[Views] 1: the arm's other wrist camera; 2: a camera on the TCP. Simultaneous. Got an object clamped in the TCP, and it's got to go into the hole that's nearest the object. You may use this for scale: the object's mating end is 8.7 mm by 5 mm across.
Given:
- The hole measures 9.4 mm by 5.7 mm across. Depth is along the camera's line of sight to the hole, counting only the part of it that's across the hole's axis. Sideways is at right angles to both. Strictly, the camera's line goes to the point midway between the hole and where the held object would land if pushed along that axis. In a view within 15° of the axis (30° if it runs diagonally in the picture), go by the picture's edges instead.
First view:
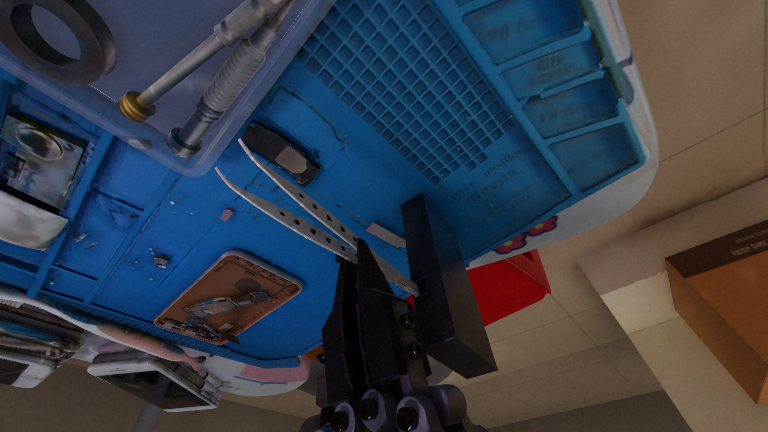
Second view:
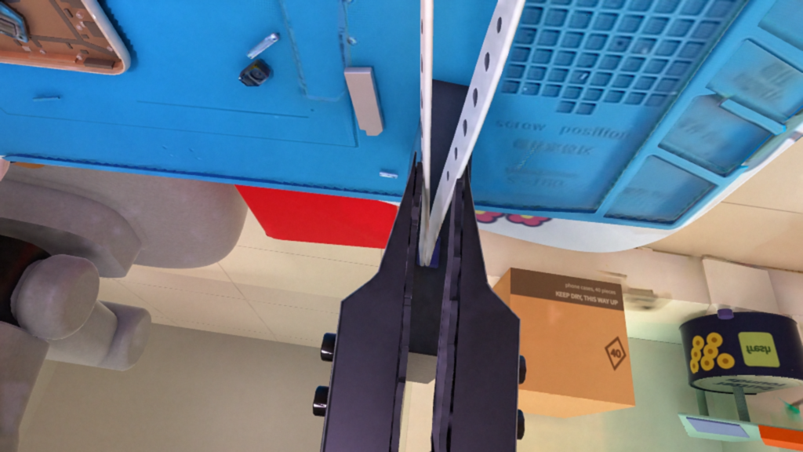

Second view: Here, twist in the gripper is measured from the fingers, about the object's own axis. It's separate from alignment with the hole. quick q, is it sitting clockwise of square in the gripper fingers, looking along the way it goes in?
no
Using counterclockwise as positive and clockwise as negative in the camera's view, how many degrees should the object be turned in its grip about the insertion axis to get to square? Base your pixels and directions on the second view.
-8°
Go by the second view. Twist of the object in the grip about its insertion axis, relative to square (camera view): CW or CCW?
CCW
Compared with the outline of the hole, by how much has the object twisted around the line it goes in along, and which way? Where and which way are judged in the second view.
Anticlockwise, 9°.
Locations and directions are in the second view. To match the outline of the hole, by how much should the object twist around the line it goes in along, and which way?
Clockwise, 9°.
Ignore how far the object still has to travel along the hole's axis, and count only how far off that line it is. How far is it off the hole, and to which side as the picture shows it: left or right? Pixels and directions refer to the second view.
1 mm to the left
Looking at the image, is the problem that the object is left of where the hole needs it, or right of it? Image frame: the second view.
It's left of it.
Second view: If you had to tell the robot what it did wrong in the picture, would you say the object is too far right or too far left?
I'd say it's too far left.
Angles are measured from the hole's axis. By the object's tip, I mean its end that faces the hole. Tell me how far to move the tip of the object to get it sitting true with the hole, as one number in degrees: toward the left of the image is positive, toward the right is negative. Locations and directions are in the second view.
6°
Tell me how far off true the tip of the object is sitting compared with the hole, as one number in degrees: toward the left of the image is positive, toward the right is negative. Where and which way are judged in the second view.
-6°
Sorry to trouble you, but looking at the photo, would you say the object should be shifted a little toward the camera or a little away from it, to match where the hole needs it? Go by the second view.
away
